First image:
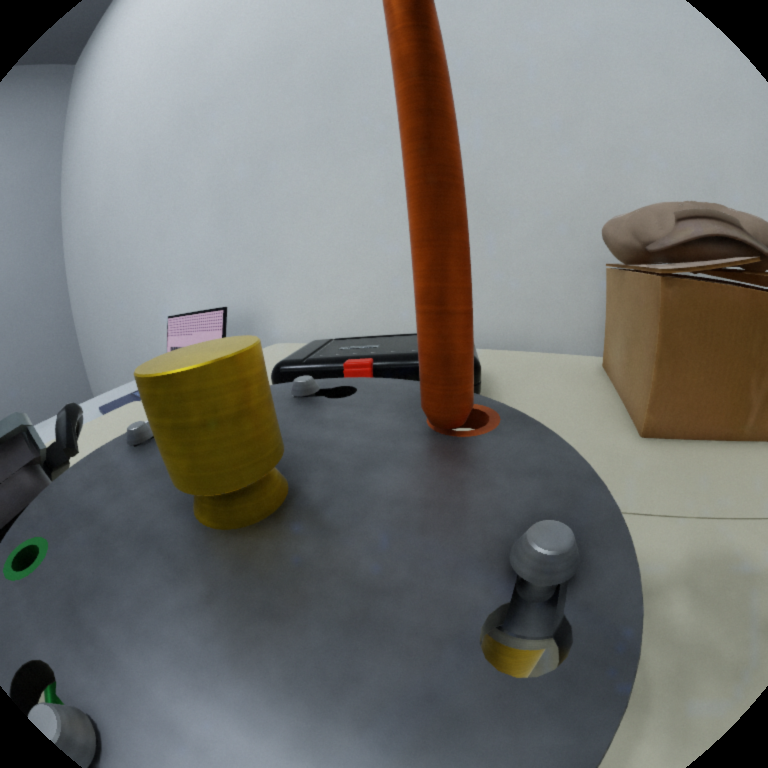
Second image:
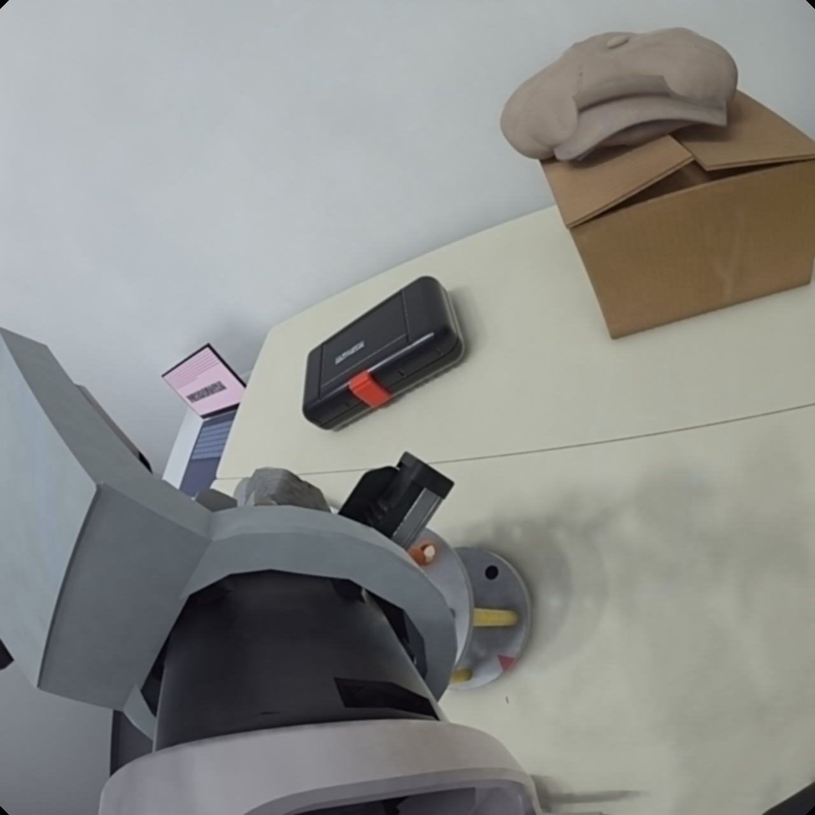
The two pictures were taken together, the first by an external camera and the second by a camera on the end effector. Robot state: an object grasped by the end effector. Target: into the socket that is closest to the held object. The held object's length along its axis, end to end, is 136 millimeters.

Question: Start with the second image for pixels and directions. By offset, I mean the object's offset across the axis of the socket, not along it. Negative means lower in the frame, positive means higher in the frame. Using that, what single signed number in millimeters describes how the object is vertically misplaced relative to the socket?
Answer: -4.9 mm

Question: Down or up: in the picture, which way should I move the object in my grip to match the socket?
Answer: up

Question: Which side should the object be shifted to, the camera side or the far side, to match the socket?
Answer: The camera side, 1.7 mm.
